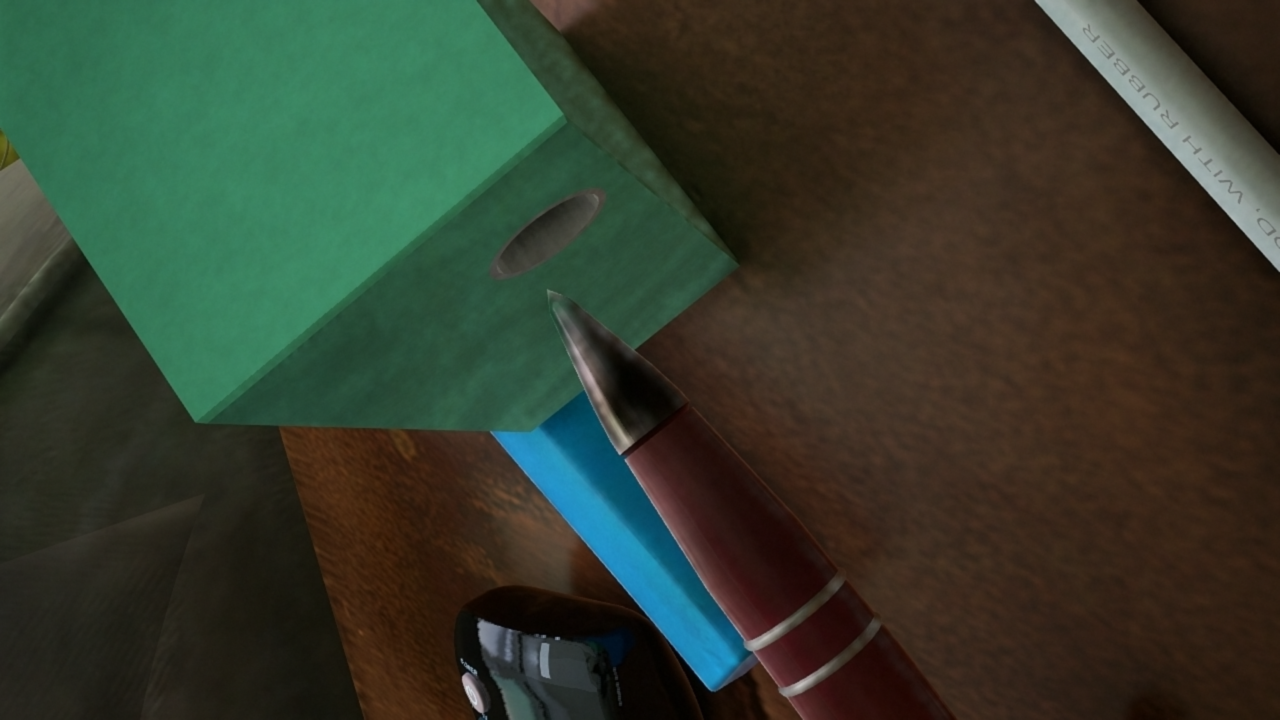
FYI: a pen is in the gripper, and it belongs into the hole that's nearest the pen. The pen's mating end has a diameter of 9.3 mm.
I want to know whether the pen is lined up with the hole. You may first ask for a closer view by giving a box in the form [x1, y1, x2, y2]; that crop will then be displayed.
[330, 140, 770, 580]
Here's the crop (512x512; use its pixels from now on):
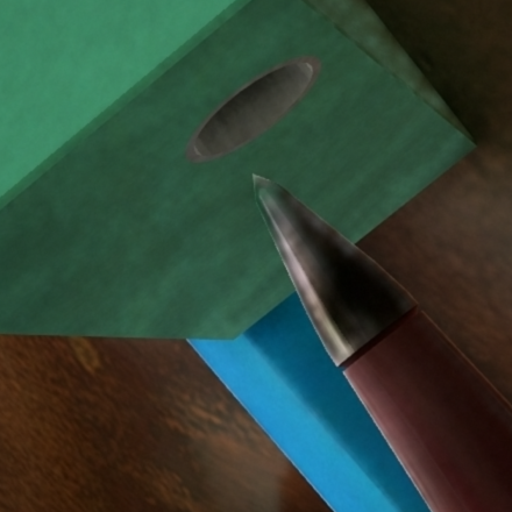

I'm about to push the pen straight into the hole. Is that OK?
No. Tilt the pen's back end 7° toward the camera, pivoting on its leading end. Shift the pen 3.2 mm right and 4.7 mm away from the camera. Then guide it straight in.

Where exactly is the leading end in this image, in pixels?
(252, 173)

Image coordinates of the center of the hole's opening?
(254, 110)

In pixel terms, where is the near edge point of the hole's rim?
(240, 91)

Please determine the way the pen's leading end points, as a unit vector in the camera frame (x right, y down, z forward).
[-0.61, -0.79, 0.07]

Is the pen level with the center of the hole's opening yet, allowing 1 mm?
no

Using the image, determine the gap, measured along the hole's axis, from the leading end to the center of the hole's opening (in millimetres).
5.7 mm

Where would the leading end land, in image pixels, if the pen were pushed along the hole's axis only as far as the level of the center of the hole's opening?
(212, 119)
